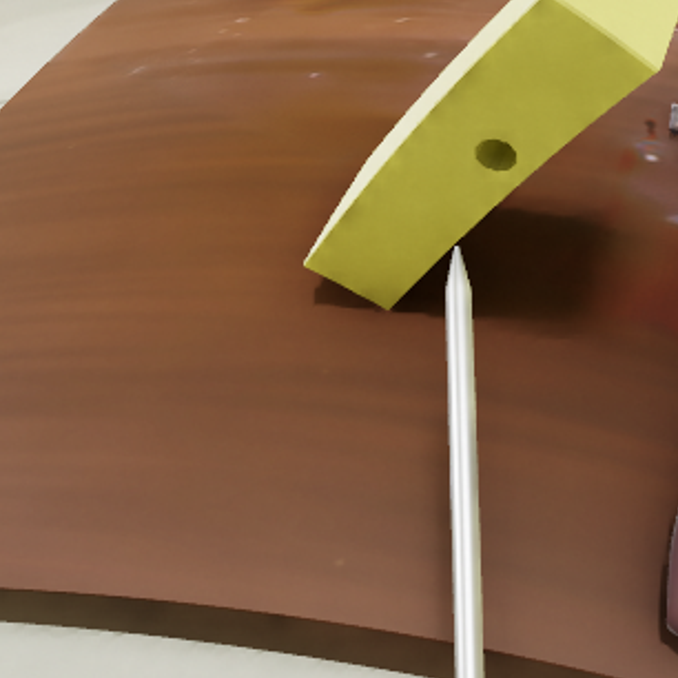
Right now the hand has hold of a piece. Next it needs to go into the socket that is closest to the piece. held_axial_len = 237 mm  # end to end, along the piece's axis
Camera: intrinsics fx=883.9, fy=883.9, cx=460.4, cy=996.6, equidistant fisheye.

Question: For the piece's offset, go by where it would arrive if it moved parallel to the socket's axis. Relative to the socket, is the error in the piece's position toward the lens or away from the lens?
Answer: Away from the lens
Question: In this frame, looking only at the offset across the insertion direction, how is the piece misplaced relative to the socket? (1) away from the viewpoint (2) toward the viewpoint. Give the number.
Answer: 1
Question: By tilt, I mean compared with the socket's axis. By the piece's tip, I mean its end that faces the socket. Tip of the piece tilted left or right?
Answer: Left
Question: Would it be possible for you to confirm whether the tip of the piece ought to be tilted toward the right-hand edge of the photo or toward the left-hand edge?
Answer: It ought to be tilted toward the right-hand edge.
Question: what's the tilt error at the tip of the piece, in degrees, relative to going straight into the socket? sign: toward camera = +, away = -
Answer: +8°
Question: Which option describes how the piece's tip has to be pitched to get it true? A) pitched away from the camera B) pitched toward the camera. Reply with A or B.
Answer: A
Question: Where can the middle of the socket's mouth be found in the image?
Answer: (496, 155)
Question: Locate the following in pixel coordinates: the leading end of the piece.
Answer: (456, 247)
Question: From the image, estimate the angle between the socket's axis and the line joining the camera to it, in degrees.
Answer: 35
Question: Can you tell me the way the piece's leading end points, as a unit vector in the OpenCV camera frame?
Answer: [-0.03, -0.98, -0.19]
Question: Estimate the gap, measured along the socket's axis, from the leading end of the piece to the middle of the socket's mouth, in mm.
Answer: 31.5
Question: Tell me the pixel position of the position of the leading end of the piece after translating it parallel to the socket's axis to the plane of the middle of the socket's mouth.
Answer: (498, 162)
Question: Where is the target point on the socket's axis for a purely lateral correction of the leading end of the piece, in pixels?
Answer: (453, 239)
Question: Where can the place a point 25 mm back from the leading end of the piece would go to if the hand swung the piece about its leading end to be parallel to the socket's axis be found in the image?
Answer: (416, 334)
